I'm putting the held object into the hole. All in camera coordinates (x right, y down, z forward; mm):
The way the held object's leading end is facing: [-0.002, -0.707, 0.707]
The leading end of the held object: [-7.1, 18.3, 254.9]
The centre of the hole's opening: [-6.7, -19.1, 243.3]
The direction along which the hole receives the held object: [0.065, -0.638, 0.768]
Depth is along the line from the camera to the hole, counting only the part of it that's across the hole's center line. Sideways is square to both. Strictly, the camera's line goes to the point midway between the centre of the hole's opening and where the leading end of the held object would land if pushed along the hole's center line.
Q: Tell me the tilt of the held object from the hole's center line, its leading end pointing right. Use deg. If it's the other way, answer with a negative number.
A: -4

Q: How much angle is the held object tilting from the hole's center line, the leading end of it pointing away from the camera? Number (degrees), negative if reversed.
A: -5

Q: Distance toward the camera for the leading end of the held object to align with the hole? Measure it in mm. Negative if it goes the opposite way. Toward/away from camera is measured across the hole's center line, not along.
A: 35.9

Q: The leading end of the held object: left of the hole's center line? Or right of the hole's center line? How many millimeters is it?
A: right, 4.9 mm
